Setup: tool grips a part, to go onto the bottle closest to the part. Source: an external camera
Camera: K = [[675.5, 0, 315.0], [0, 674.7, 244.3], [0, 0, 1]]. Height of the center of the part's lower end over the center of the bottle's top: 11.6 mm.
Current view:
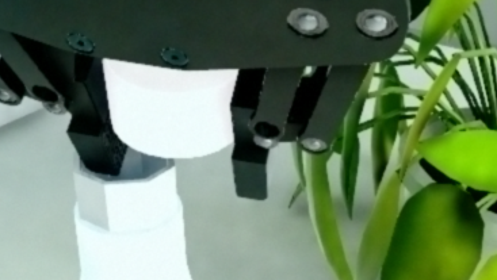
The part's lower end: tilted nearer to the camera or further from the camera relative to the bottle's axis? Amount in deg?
11° further

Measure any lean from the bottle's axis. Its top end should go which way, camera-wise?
Away from the camera.
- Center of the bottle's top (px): [124, 158]
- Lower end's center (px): [178, 117]
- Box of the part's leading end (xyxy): [111, 80, 244, 158]
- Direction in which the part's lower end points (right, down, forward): [-0.10, 0.69, 0.72]
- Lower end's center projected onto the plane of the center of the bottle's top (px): [180, 161]
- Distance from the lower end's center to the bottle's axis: 13.3 mm
